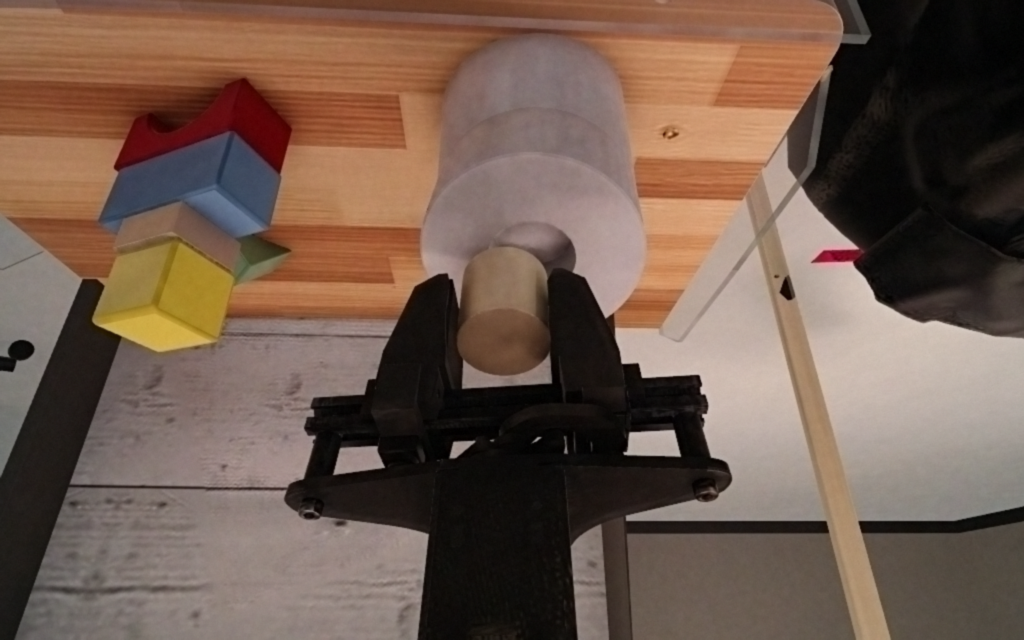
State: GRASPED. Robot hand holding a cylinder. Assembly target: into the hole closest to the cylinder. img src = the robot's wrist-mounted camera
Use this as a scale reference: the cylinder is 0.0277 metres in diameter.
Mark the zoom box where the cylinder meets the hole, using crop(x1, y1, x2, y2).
crop(410, 180, 620, 390)
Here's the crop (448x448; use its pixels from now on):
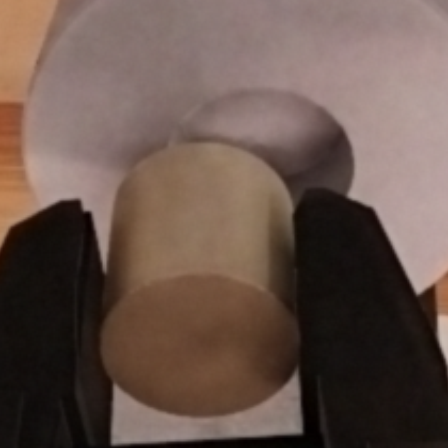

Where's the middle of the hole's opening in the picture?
(259, 167)

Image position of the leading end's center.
(202, 215)

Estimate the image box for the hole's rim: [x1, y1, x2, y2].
[165, 87, 353, 240]

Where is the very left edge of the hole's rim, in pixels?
(165, 158)

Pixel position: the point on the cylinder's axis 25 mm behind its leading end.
(200, 327)

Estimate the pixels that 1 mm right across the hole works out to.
6.3

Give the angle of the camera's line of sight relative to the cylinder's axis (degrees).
38°

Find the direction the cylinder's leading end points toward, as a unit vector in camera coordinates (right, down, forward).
[0.00, -0.67, 0.74]

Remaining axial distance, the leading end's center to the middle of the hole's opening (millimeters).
12 mm

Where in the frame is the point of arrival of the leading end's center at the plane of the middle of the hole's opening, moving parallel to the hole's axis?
(208, 170)

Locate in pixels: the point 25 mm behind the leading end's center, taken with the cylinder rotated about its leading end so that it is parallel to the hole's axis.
(188, 327)

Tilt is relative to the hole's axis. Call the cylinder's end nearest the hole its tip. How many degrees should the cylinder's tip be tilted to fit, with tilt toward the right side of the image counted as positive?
4°

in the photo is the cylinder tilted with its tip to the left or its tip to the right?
left

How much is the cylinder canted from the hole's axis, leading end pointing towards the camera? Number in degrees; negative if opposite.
-1

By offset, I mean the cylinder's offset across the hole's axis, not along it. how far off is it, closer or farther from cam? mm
farther, 2 mm

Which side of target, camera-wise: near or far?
Far.
